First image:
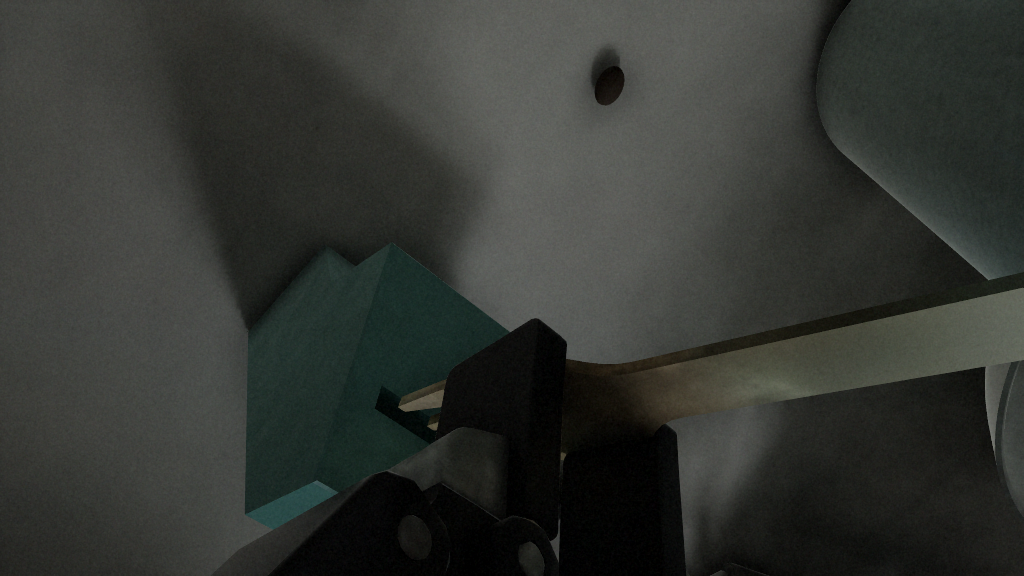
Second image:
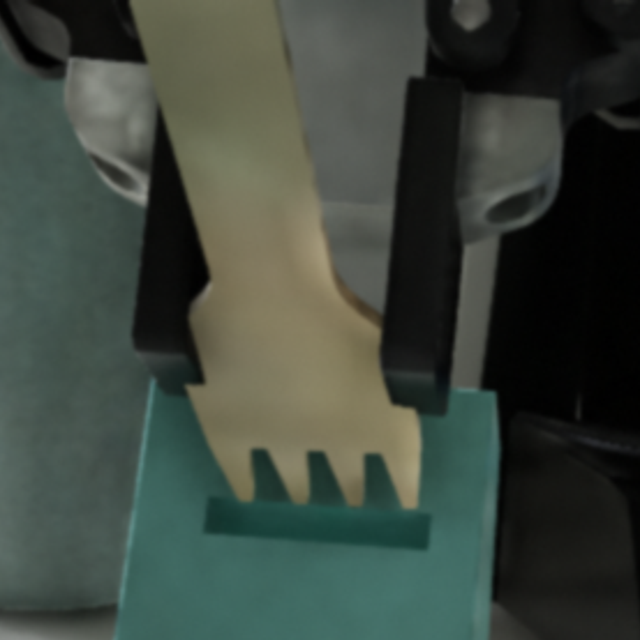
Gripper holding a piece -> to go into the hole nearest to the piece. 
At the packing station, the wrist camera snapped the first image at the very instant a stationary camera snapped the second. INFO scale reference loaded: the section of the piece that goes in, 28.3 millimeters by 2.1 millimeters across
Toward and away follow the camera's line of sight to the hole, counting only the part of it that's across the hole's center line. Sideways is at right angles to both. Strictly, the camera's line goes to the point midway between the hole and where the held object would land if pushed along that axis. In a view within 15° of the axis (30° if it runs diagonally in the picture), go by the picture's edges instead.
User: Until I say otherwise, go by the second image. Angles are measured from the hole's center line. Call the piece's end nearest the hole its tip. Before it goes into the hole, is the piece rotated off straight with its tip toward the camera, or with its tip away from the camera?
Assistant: It's rotated with its tip toward the camera.
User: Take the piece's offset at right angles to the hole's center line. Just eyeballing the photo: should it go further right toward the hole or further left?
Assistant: It should go further left.
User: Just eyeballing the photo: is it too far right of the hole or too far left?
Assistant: It's too far right.
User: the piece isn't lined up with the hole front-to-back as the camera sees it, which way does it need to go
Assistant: forward, toward the camera
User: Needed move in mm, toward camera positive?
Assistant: 1.2 mm
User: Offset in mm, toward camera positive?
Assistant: -1.2 mm
